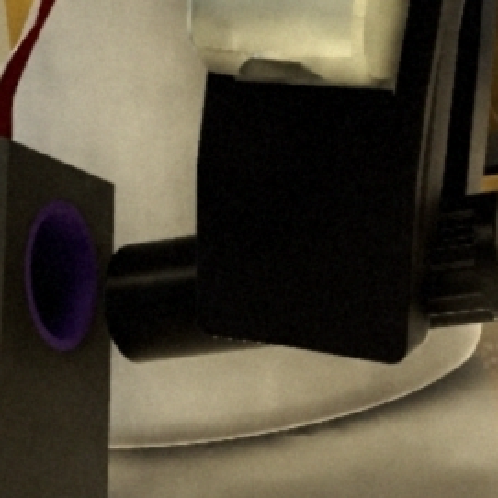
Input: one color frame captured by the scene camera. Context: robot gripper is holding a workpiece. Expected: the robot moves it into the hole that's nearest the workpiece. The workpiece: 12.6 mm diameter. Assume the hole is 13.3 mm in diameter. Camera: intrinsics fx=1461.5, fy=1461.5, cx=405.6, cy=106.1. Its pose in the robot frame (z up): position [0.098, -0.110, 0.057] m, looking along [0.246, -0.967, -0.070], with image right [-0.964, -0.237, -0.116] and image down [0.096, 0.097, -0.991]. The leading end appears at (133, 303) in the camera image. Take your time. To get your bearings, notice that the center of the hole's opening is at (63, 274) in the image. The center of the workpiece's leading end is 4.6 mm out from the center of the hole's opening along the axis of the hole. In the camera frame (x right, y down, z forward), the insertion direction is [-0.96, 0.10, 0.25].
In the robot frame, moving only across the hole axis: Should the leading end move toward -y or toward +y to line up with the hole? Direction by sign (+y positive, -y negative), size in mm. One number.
5.7

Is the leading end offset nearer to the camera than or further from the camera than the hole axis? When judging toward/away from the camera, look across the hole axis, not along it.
further

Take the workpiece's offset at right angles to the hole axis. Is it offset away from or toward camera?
Away

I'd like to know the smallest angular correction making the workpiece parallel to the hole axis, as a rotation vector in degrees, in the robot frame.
[0, -4, 3]

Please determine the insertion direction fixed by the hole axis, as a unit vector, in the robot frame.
[1.00, 0.00, 0.00]

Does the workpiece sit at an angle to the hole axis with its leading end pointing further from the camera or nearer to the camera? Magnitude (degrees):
further, 4°

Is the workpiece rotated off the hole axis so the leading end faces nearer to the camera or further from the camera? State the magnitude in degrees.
further, 4°

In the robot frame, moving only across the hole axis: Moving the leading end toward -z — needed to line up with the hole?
no

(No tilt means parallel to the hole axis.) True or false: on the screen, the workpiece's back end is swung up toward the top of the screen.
True

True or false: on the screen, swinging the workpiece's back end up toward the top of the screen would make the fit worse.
True

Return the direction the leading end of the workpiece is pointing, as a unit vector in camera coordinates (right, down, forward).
[-0.94, 0.16, 0.30]

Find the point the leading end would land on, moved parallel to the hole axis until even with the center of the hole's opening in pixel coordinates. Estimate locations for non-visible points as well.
(93, 306)

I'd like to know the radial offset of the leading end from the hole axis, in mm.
7.4 mm
